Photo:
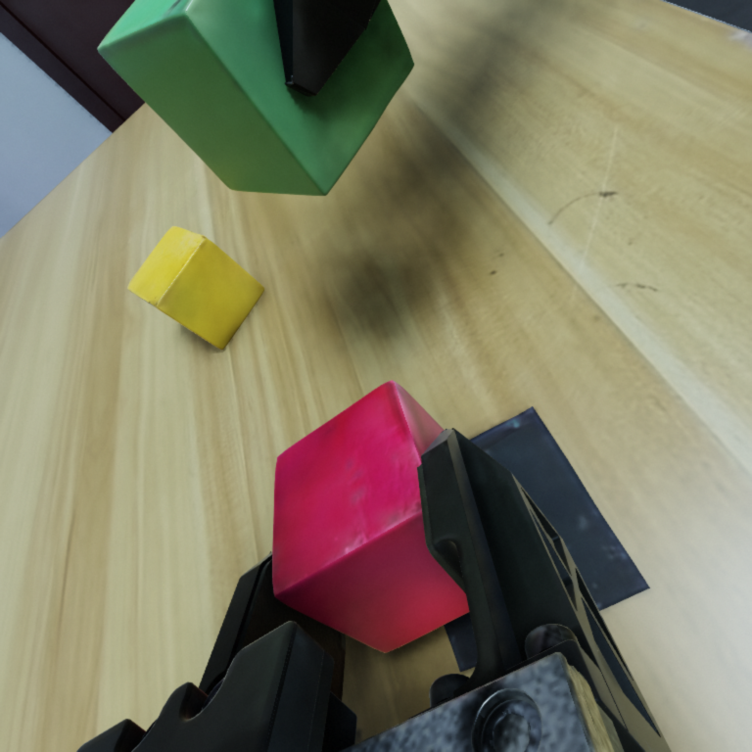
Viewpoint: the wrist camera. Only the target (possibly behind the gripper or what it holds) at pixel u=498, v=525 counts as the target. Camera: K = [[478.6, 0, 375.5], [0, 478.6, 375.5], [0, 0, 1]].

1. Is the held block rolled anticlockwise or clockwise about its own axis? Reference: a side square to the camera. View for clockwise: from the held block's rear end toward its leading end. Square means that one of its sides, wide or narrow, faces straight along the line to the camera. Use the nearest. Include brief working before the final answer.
Across its leading end, its midline runs from (374, 581) to (497, 513)
Square to the camera, that would run from (389, 613) to (475, 488)
So it's rolled about 31° clockwise
Final answer: Clockwise

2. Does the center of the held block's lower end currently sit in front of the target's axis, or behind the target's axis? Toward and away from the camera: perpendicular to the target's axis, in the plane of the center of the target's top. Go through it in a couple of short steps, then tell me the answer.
Leading end at (433, 548), target at (498, 525)
Gap along the axis ≈ 8.2 mm
Pushed straight on, it lands at (445, 554)
Its miss has a component of 36.5 px away from the viewer
Scale that way ≈ 3.57 px/mm
Offset = 36.5 / 3.57 = 10.2 mm
Final answer: Behind

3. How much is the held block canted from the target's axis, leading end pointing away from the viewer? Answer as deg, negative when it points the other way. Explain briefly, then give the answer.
Leading end at (433, 548)
30 mm back along its center line: (366, 495)
If it were straight, that would be at (377, 524)
The difference has a component of 25.2 px away from the viewer
At about 3.74 px/mm, that's 25.2 / 3.74 = 6.7 mm
Its rear end leans asin(6.7 / 30) = 13° that way, so its leading end points toward the viewer
Final answer: -13

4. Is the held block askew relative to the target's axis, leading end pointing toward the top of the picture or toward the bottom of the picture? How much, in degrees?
Down, 8°

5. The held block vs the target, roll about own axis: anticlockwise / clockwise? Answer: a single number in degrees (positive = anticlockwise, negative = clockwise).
+1
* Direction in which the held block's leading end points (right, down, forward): [0.58, 0.60, 0.54]
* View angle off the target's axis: 21°
